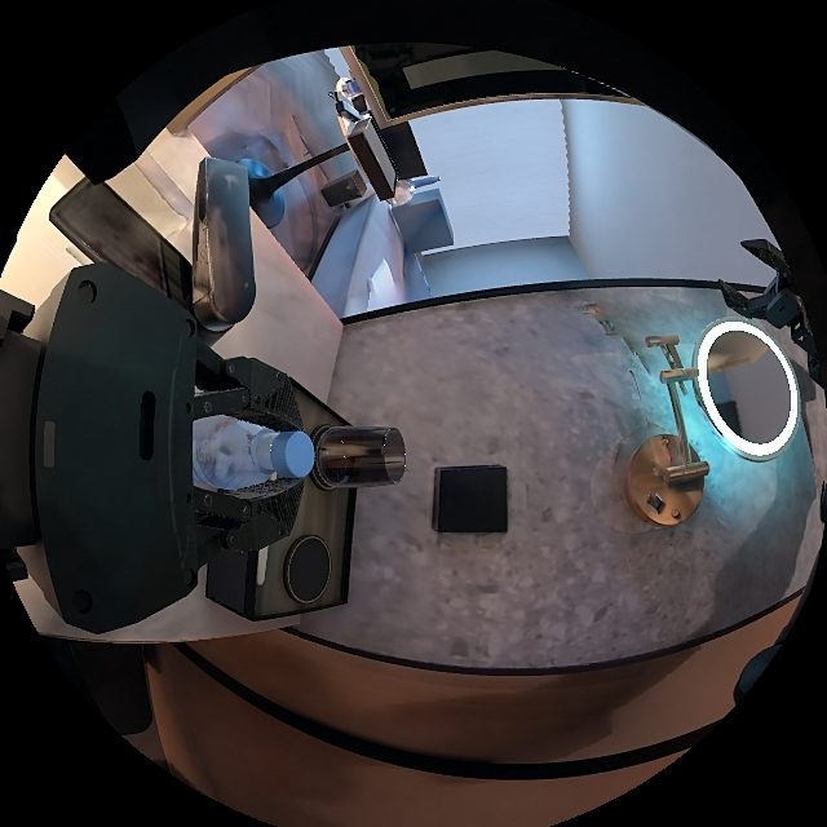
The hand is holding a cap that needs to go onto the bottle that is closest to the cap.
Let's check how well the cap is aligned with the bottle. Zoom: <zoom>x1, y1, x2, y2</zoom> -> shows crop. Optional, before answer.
<zoom>240, 370, 370, 500</zoom>
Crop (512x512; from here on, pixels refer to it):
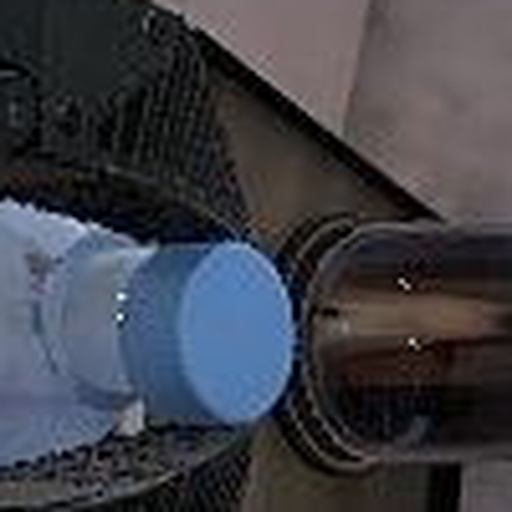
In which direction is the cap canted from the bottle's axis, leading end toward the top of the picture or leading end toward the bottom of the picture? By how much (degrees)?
0 deg
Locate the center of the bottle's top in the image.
[152, 320]
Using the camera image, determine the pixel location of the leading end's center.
[180, 334]
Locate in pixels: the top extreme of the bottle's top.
[150, 246]
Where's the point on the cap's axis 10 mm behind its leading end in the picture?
[224, 333]
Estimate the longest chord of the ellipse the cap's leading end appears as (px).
179
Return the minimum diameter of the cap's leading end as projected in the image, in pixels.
119
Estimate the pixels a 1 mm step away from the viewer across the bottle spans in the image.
4.0
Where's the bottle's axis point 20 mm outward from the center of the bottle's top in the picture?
[238, 318]
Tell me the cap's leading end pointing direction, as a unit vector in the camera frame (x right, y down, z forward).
[-0.95, 0.08, 0.31]
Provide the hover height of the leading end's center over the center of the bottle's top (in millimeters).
6.6
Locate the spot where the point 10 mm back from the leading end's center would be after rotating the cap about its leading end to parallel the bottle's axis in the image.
[223, 333]
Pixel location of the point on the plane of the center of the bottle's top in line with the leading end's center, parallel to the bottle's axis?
[153, 334]
